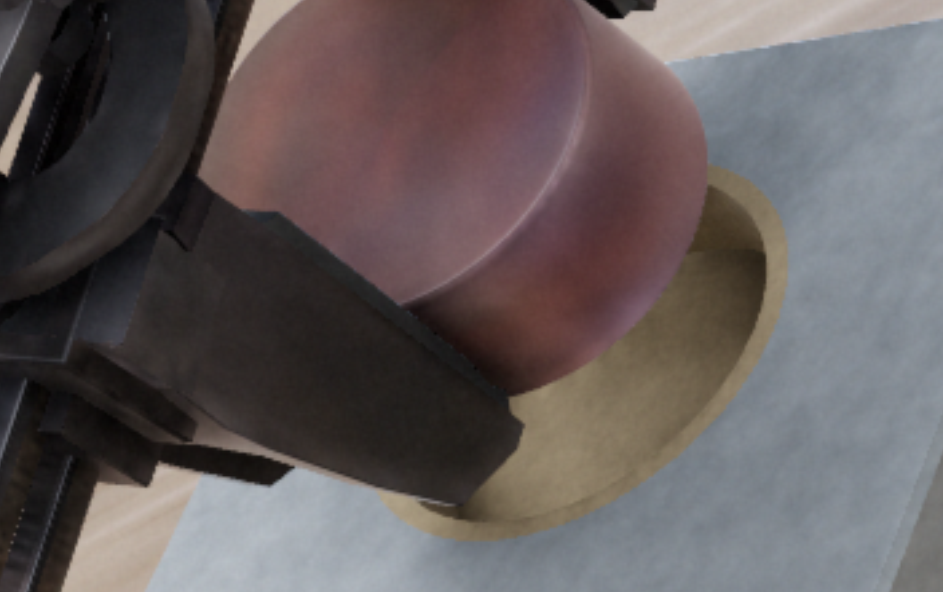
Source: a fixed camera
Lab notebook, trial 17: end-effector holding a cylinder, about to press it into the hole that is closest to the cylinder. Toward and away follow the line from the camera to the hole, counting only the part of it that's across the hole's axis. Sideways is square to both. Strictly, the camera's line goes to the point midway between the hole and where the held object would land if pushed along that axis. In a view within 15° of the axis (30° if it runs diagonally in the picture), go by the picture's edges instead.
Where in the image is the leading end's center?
(510, 216)

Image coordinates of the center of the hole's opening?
(568, 346)

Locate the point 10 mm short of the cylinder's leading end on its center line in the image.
(439, 166)

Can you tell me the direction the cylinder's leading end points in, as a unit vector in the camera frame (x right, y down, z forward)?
[0.59, 0.40, 0.70]

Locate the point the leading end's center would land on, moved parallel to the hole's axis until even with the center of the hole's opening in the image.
(603, 307)

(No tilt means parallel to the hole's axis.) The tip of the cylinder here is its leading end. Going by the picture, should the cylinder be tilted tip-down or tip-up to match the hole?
tip-down

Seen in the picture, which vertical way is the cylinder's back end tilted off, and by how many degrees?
Down, 6°

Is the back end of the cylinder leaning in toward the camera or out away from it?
toward

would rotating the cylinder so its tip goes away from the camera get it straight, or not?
no
